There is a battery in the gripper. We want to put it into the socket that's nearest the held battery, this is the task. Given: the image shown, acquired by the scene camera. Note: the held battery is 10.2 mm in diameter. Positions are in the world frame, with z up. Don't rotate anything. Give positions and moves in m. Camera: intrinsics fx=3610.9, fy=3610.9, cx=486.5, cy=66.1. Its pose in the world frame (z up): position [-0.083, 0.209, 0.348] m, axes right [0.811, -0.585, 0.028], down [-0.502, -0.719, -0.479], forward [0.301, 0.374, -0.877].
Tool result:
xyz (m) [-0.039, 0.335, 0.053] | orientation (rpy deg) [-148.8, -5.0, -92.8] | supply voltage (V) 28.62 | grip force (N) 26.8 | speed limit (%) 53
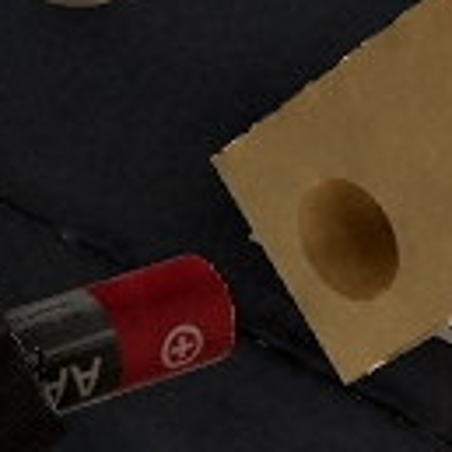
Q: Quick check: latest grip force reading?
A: 26.8 N
